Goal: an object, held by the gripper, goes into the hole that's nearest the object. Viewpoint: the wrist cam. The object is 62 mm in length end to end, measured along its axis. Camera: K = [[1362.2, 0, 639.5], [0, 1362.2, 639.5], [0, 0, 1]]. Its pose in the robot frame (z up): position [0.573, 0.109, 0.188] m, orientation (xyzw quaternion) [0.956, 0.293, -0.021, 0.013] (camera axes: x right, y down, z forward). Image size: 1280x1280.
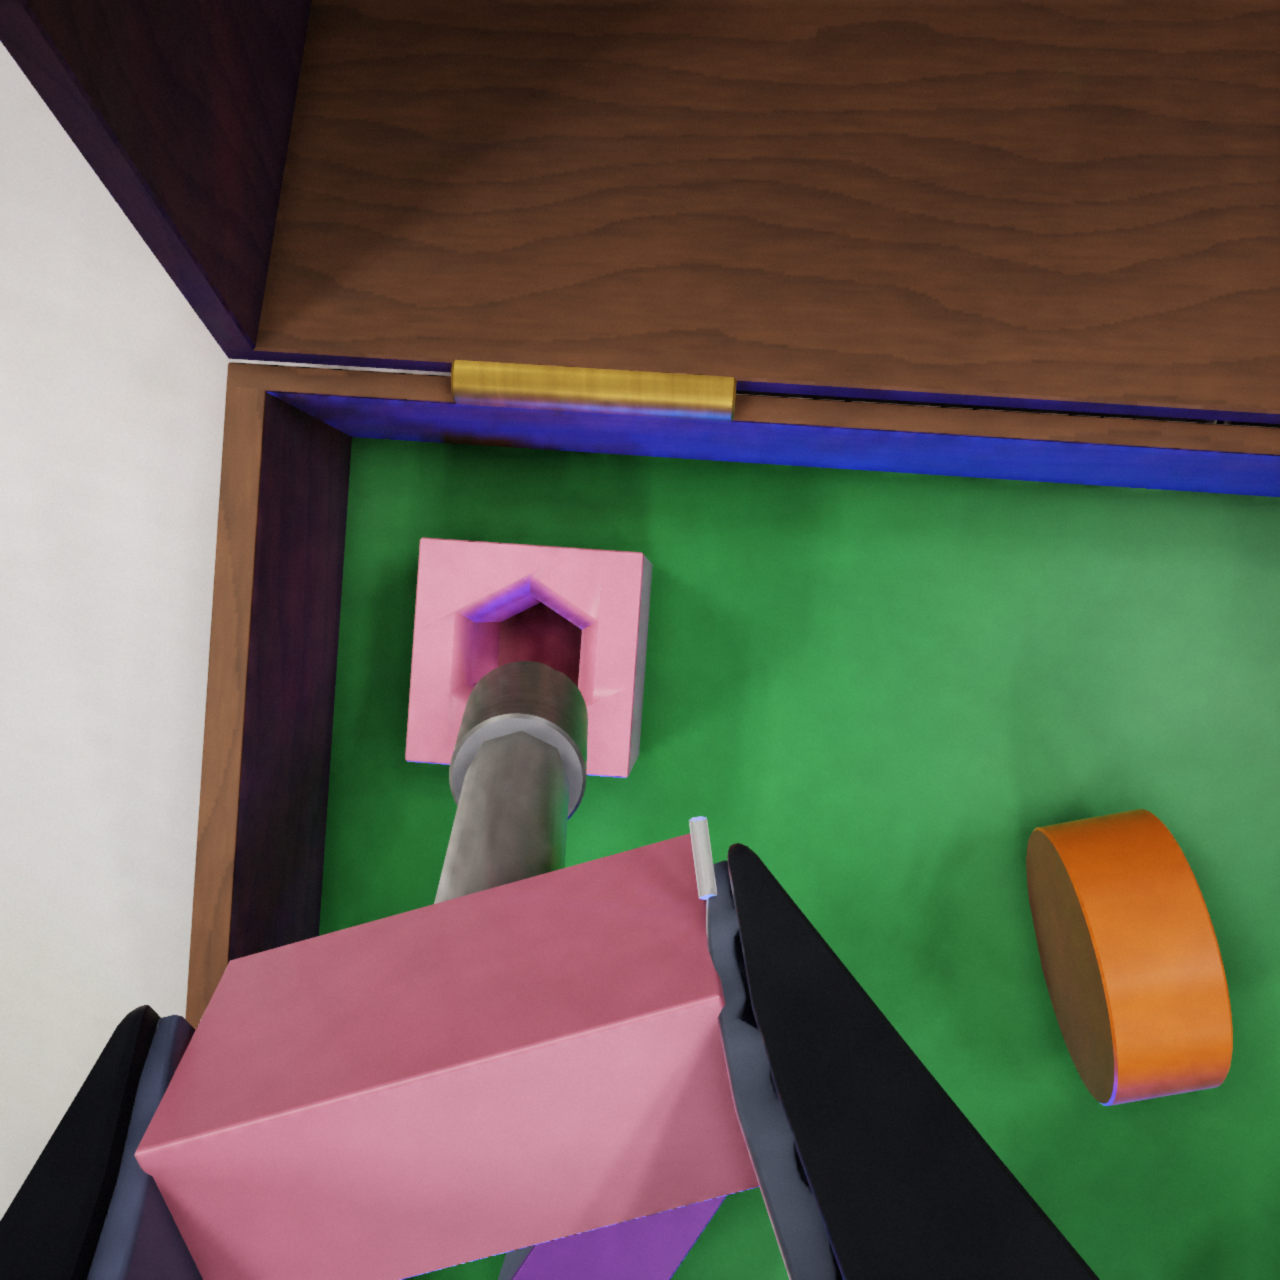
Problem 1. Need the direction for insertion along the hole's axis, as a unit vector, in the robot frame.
[0.00, 0.00, -1.00]
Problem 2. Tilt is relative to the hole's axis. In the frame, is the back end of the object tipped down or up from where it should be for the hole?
down
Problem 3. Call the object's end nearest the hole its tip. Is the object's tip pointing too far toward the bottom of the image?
No
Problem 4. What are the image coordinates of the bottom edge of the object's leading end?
(527, 774)
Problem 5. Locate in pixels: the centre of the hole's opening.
(523, 657)
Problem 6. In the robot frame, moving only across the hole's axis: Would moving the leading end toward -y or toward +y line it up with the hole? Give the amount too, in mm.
+y, 1.6 mm
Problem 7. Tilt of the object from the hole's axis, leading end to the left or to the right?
left
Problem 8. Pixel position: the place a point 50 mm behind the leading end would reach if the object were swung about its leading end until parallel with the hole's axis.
(410, 781)
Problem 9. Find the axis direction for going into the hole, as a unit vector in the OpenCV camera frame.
[0.05, -0.01, 1.00]
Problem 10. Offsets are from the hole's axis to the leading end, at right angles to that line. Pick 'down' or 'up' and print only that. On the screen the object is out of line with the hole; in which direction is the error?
down
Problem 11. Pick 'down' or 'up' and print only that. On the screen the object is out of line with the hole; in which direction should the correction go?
up
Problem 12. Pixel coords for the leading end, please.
(526, 718)
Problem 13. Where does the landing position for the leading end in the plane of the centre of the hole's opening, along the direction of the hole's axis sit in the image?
(560, 699)
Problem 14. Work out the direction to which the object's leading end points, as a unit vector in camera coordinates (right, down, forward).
[-0.03, -0.30, 0.95]
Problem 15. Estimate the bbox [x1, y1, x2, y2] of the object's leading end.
[465, 660, 587, 774]
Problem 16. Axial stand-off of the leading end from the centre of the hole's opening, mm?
Unclear when looking along the axis: about 16 to 33 mm. A look from the side would settle it.
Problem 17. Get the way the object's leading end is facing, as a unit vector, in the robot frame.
[-0.22, 0.20, -0.95]
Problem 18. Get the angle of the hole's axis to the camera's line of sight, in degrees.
8°
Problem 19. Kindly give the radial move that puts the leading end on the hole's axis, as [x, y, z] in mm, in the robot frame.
[-6.2, 1.6, 0.0]
